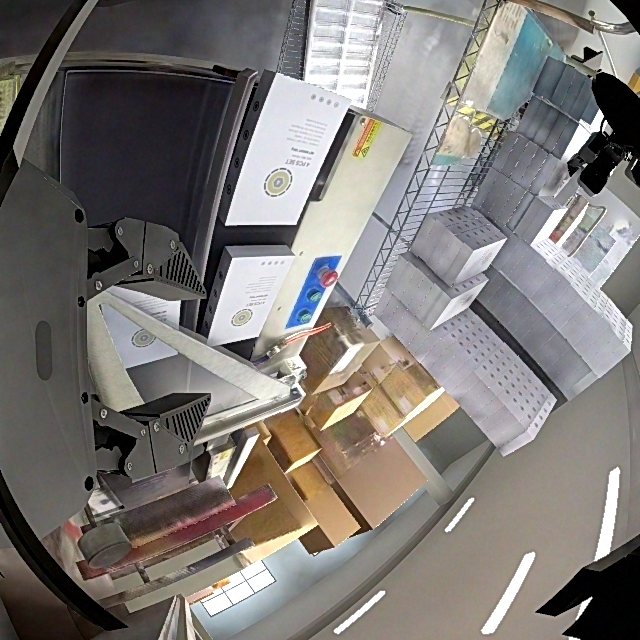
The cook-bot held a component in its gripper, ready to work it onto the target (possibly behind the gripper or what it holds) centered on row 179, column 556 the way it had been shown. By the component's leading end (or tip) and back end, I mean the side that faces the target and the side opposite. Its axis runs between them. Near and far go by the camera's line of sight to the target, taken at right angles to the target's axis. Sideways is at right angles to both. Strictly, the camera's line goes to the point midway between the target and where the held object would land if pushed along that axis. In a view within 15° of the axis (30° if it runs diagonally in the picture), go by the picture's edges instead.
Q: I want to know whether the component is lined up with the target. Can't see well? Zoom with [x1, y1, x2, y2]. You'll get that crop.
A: [510, 110, 610, 210]
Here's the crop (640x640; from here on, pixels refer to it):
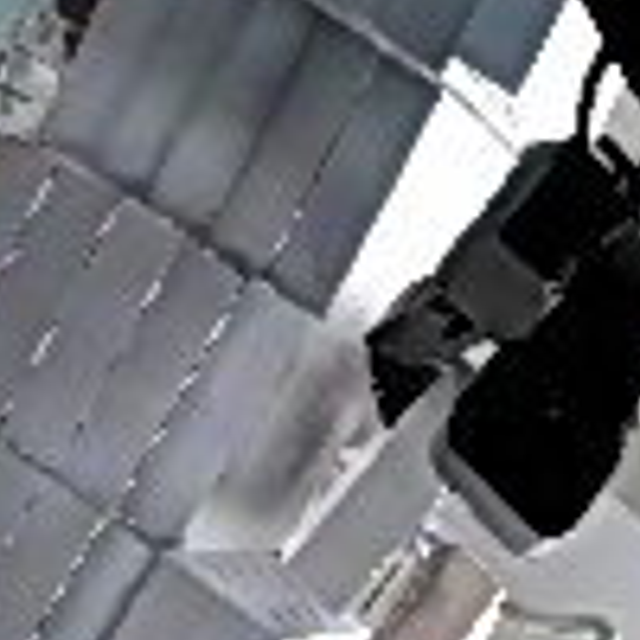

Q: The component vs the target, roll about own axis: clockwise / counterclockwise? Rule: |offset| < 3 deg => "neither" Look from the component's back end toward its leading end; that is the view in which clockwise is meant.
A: Clockwise

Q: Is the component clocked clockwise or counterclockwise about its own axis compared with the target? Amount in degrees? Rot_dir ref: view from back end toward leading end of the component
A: 7 deg clockwise

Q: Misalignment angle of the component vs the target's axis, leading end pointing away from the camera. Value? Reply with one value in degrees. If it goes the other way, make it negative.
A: -12

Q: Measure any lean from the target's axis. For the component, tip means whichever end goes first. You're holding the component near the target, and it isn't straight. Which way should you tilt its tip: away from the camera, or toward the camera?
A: away

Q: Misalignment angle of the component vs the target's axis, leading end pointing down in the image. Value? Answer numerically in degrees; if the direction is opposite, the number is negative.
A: -7

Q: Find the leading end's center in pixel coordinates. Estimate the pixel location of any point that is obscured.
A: (363, 459)

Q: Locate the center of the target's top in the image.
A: (295, 446)

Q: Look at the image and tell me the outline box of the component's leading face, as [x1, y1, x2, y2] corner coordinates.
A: [282, 351, 459, 565]

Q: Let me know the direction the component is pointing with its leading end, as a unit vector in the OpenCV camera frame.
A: [-0.66, -0.71, 0.23]

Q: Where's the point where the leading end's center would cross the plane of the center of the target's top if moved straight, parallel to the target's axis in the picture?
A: (310, 419)
